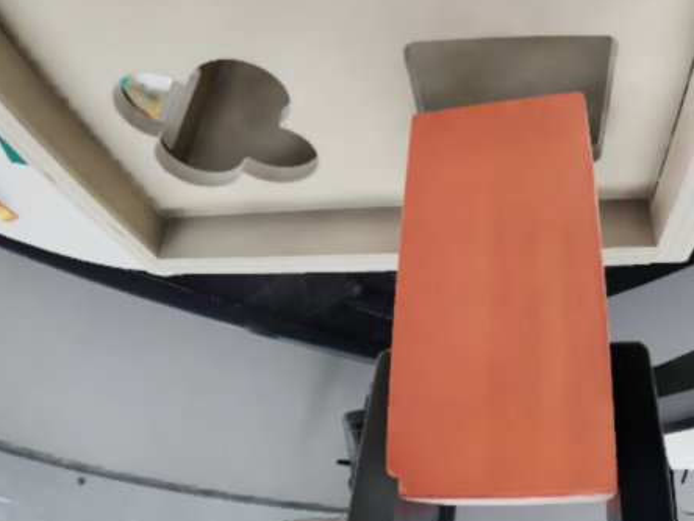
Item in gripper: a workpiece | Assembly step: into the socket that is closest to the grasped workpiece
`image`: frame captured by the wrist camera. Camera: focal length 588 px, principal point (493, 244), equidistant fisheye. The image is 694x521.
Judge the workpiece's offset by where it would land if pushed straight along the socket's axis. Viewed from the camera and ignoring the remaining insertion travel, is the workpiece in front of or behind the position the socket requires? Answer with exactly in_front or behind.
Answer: behind
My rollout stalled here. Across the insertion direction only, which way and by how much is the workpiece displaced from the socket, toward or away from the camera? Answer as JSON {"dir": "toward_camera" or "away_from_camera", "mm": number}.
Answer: {"dir": "away_from_camera", "mm": 4.1}
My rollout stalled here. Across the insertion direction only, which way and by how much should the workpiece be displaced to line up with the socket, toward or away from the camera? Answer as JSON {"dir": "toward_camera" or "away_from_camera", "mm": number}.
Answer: {"dir": "toward_camera", "mm": 4.1}
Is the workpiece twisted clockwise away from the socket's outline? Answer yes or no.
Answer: No
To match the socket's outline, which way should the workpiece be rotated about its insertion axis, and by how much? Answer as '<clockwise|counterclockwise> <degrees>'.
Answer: clockwise 9.1
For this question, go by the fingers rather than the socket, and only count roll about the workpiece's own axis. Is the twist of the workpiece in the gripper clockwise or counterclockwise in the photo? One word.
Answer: counterclockwise
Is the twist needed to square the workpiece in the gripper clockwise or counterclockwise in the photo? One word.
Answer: clockwise
